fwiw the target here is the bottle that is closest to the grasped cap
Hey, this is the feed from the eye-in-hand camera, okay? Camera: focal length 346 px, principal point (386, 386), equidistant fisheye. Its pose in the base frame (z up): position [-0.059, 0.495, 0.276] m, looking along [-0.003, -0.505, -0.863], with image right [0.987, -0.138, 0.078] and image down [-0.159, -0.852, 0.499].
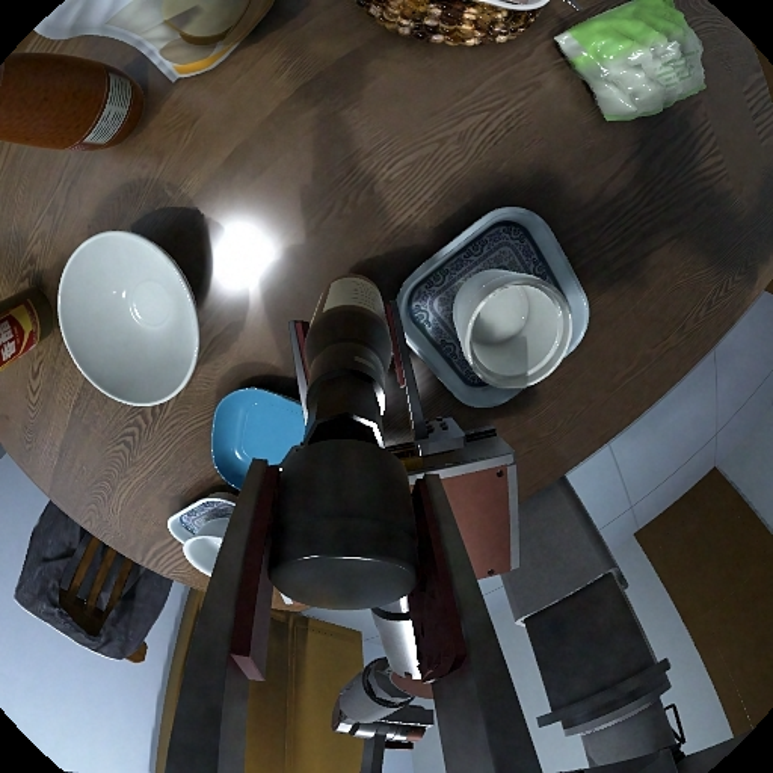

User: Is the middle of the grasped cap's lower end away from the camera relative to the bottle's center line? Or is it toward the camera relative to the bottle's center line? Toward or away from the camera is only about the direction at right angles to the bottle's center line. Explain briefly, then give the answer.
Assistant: Leading end at (344, 485), bottle at (343, 445)
Gap along the axis ≈ 25.1 mm
Pushed straight on, it lands at (345, 424)
Its miss has a component of 21.2 px toward the camera
Scale that way ≈ 2.57 px/mm
Offset = 21.2 / 2.57 = 8.2 mm
Answer: toward
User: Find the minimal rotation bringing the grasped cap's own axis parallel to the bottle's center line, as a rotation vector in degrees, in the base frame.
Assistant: [-4, 1, 0]
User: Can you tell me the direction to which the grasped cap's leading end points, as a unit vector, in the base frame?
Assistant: [0.01, 0.08, -1.00]
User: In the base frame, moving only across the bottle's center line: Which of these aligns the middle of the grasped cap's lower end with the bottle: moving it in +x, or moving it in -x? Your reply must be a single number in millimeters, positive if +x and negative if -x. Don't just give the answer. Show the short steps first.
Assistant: Move right ≈ -0.4 mm, along [0.97, -0.23, 0.00]
Move away from the camera ≈ 8.3 mm, along [-0.23, -0.97, 0.00]
x: -0.4 × 0.97 + 8.3 × -0.23 = -2.3 mm
Answer: -2.3
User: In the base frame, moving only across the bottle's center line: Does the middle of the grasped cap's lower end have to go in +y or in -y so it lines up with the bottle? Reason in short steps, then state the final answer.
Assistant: Move right ≈ -0.4 mm, along [0.97, -0.23, 0.00]
Move away from the camera ≈ 8.3 mm, along [-0.23, -0.97, 0.00]
y: -0.4 × -0.23 + 8.3 × -0.97 = -8.0 mm
Answer: -y
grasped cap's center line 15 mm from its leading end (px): (344, 538)
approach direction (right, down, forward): [-0.08, -0.50, 0.86]
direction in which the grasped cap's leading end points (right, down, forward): [-0.08, -0.57, 0.82]
